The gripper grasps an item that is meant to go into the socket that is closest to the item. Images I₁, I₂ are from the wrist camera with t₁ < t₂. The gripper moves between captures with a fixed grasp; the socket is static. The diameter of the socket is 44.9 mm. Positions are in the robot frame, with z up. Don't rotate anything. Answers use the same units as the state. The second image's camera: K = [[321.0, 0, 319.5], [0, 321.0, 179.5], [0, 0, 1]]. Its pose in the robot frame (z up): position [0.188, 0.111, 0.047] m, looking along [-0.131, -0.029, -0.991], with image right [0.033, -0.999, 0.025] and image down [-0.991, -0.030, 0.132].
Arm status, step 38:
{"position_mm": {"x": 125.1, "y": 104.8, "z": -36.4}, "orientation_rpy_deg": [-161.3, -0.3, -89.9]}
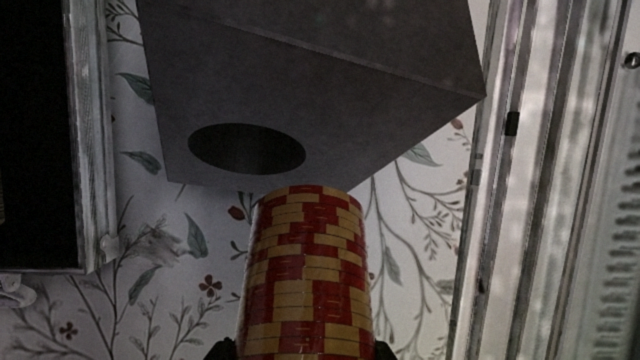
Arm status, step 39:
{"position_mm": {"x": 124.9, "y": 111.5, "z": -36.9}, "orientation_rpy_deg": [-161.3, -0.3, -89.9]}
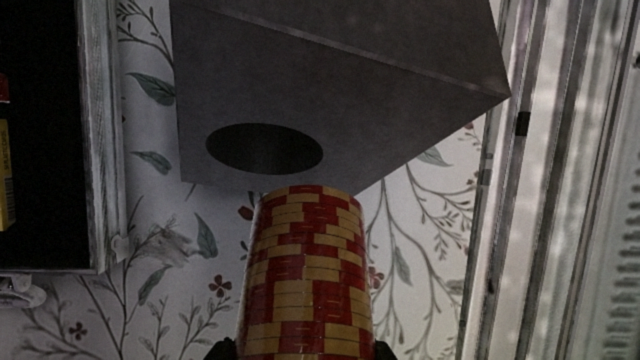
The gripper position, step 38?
{"x": 125.1, "y": 104.8, "z": -36.4}

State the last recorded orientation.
[-161.3, -0.3, -89.9]

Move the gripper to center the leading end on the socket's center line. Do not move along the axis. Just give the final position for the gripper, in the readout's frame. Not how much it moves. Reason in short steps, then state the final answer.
Now at {"x": 124.9, "y": 111.5, "z": -36.9}
Move by {"x": -0.1, "y": 17.7, "z": -0.1}
x: 124.9 - 0.1 = 124.8
y: 111.5 + 17.7 = 129.2
z: -36.9 - 0.1 = -37.0
=> {"x": 124.8, "y": 129.2, "z": -37.0}
